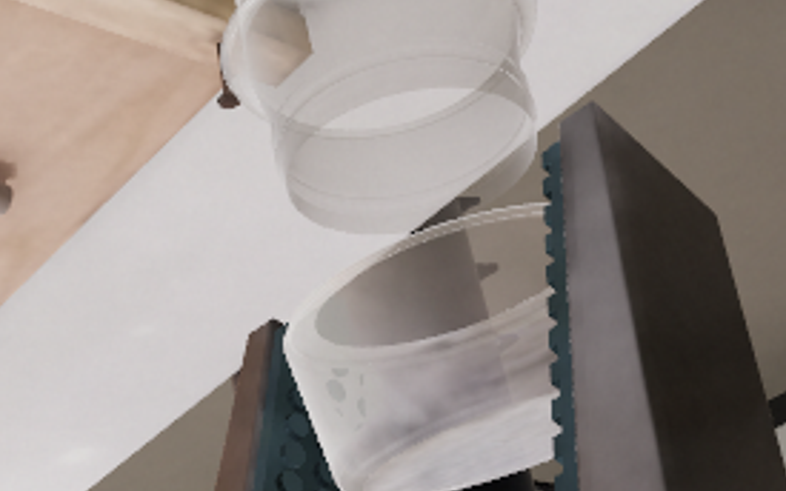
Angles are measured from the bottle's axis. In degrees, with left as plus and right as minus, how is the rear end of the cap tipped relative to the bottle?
-5°
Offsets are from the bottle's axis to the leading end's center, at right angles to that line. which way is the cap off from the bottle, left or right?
right
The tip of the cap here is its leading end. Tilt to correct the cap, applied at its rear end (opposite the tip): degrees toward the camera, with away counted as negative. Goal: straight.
7°
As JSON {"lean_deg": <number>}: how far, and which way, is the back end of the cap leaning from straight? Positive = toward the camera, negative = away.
{"lean_deg": -7}
